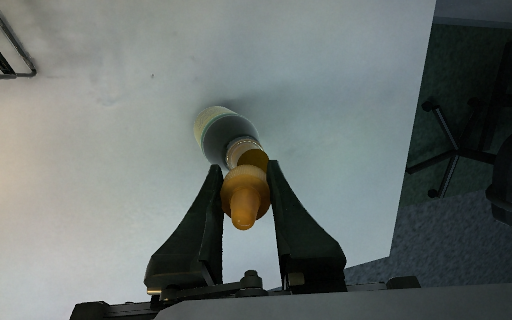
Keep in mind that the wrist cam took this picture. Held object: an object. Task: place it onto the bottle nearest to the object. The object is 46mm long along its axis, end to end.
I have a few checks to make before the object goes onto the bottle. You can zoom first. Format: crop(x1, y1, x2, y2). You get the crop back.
crop(190, 110, 350, 270)
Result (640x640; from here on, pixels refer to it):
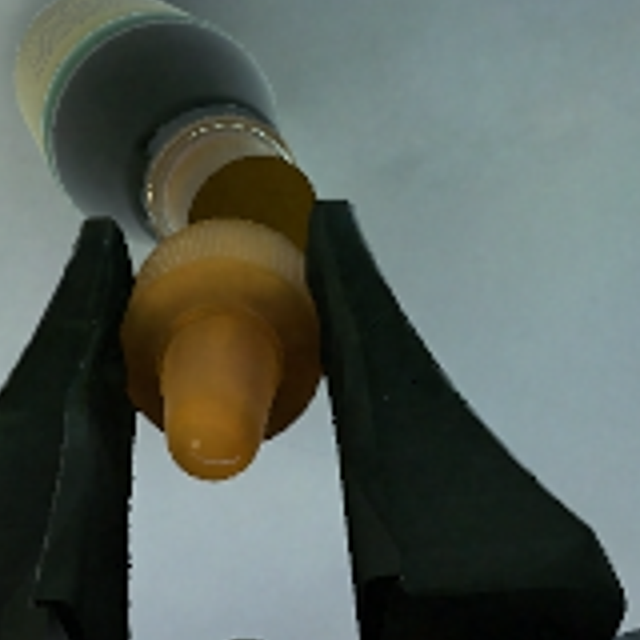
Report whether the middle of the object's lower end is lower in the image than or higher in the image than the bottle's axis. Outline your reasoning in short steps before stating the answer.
Leading end at (226, 309), bottle at (254, 222)
Gap along the axis ≈ 20.1 mm
Pushed straight on, it lands at (194, 265)
Its miss has a component of 36.0 px toward the bottom of the picture
Scale that way ≈ 5.24 px/mm
Offset = 36.0 / 5.24 = 6.9 mm
Answer: Lower
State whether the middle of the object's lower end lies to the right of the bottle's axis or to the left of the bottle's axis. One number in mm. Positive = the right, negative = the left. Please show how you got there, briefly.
Leading end at (226, 309), bottle at (254, 222)
Gap along the axis ≈ 20.1 mm
Pushed straight on, it lands at (194, 265)
Its miss has a component of 61.6 px to the left
Scale that way ≈ 5.39 px/mm
Offset = 61.6 / 5.39 = 11.4 mm
Answer: -11.4
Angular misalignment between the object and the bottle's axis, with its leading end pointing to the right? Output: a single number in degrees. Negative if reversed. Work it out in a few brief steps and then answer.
Leading end at (226, 309)
30 mm back along its center line: (218, 392)
If it were straight, that would be at (291, 396)
The difference has a component of 70.4 px to the left
At about 7.22 px/mm, that's 70.4 / 7.22 = 9.8 mm
Its back end leans asin(9.8 / 30) = 19° that way, so its leading end points to the right
Answer: 19
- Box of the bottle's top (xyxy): [186, 154, 320, 288]
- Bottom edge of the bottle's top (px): (254, 288)
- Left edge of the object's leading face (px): (130, 311)
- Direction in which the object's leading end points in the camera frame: [0.00, -0.26, 0.97]
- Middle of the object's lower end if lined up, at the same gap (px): (293, 261)
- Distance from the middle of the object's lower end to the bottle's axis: 13.3 mm
